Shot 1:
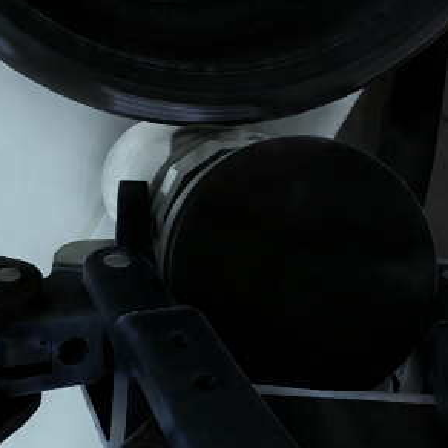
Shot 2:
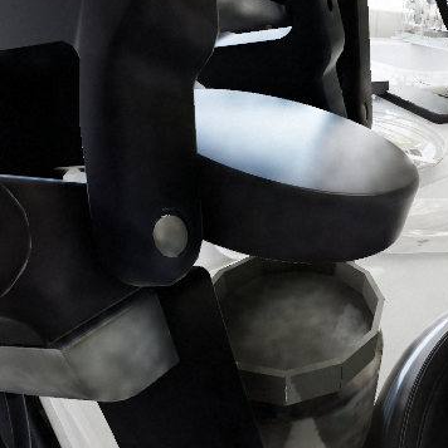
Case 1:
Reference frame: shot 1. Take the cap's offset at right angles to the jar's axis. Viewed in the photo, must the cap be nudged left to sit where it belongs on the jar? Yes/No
No

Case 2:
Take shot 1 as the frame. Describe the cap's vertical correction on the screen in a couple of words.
Move it up

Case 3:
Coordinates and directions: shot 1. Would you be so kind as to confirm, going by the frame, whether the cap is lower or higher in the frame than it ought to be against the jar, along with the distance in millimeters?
Lower, 2 mm

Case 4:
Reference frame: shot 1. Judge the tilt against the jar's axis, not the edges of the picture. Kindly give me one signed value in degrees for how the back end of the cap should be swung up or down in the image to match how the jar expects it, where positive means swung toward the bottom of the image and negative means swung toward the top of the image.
+10°

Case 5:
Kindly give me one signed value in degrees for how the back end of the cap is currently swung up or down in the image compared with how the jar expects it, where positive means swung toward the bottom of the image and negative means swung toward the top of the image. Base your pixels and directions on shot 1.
-10°

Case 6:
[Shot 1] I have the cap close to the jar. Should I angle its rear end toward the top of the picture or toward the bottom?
Bottom

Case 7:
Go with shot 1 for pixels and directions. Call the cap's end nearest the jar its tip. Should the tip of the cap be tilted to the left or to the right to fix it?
The tip should be tilted to the left.

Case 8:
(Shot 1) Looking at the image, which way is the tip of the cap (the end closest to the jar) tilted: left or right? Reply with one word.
right
